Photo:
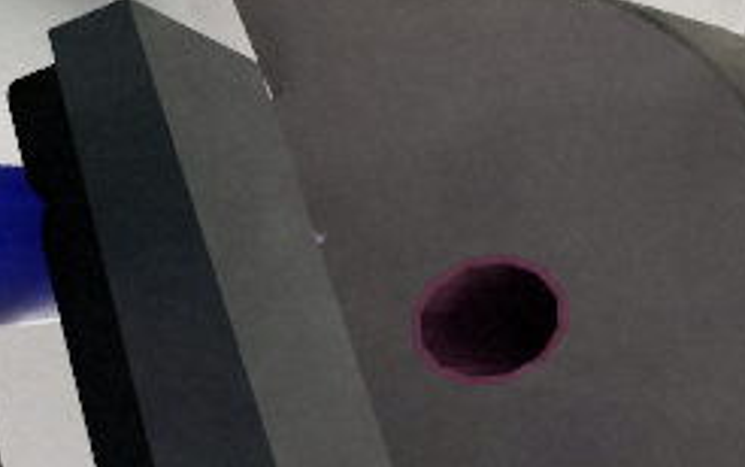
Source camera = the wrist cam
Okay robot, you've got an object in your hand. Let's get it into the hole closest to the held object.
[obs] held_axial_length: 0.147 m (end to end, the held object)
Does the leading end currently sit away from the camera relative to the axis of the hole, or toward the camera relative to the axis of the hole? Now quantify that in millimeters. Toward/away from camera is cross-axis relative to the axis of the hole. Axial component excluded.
0.0 mm
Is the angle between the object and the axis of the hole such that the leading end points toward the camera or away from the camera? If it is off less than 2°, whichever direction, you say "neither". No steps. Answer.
Away
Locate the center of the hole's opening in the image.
(488, 320)
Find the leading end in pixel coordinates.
(320, 238)
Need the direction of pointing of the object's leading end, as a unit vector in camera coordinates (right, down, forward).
[0.33, -0.03, 0.94]
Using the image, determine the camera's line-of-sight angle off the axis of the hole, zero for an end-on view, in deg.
25
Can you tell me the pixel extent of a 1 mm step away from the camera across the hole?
13.2
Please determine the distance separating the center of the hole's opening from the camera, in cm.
18.8 cm
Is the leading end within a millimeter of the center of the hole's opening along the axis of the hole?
No
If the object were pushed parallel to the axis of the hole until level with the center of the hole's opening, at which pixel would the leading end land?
(490, 248)
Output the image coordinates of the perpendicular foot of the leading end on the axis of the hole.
(317, 319)
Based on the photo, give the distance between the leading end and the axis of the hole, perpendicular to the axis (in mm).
4.9
